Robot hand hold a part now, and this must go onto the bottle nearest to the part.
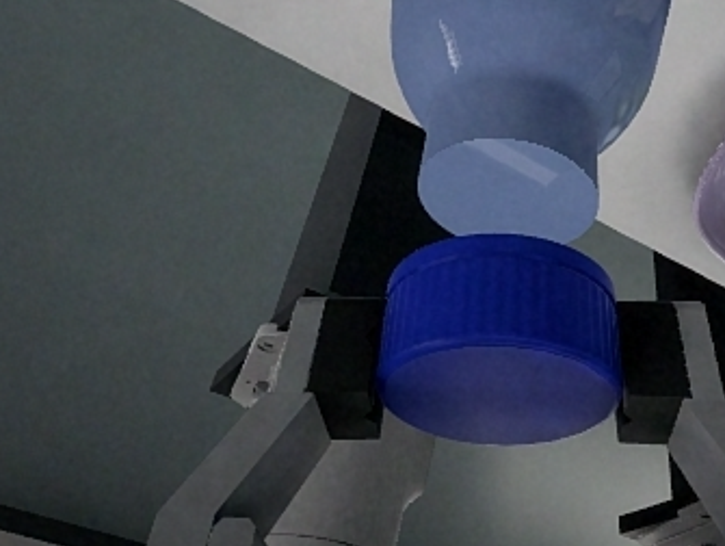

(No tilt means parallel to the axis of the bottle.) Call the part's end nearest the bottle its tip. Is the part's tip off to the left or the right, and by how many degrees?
The left, 4°

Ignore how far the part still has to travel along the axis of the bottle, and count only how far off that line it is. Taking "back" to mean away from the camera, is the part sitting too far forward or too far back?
too far back

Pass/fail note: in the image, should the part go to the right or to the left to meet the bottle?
To the left
